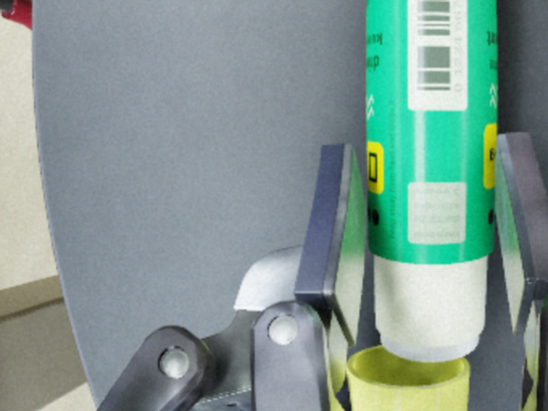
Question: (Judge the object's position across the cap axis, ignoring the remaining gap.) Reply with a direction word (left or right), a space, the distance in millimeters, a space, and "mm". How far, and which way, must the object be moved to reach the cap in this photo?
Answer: left 5.2 mm
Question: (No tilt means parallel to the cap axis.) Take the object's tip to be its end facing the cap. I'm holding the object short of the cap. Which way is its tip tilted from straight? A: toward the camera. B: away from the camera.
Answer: B
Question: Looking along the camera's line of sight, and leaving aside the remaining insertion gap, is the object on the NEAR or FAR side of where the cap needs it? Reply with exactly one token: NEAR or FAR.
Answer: FAR
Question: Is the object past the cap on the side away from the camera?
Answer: Yes
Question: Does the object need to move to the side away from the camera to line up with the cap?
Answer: No
